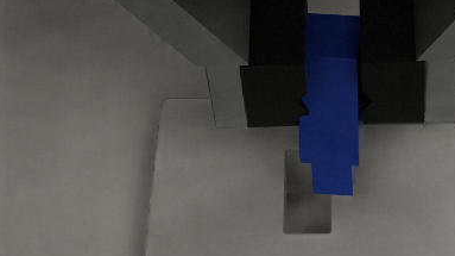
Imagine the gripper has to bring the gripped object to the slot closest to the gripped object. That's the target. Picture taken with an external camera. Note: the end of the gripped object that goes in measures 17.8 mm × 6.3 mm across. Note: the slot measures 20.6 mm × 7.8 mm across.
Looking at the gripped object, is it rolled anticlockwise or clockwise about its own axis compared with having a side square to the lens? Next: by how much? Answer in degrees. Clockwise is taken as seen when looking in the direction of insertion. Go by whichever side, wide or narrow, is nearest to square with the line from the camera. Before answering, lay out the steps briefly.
Across its lower end, its midline runs from [320, 152] to [358, 154]
Square to the camera, that would run from [320, 155] to [358, 152]
So it's rolled about 9° clockwise
=> 9° clockwise

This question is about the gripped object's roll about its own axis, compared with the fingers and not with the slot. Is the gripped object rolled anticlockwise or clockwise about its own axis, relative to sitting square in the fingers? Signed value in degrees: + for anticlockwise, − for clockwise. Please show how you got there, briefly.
Across its lower end, its midline runs from [320, 152] to [358, 154]
Square in the fingers, that would run from [320, 154] to [358, 153]
So it's rolled about 7° clockwise
=> -7

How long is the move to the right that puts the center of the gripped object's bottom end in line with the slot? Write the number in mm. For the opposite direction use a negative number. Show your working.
Lower end at [339, 153], slot at [307, 189]
Gap along the axis ≈ 7.5 mm
Pushed straight in, it lands at [339, 187]
Its miss has a component of 31.9 px to the right
Scale that way ≈ 6.04 px/mm
Offset = 31.9 / 6.04 = 5.3 mm
=> -5.3

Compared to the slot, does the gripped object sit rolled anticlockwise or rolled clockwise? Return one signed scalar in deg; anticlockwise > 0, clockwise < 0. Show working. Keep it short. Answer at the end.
Across its lower end, its midline runs from [320, 152] to [358, 154]
Matched to the slot, that would run from [320, 154] to [358, 153]
So it's rolled about 7° clockwise
=> -7

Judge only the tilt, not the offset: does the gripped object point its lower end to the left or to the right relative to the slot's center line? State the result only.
right
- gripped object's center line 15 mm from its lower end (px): [335, 88]
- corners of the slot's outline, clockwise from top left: [285, 148], [330, 148], [331, 233], [282, 233]
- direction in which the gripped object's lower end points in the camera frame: [-0.01, 0.65, 0.76]
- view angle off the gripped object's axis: 43°
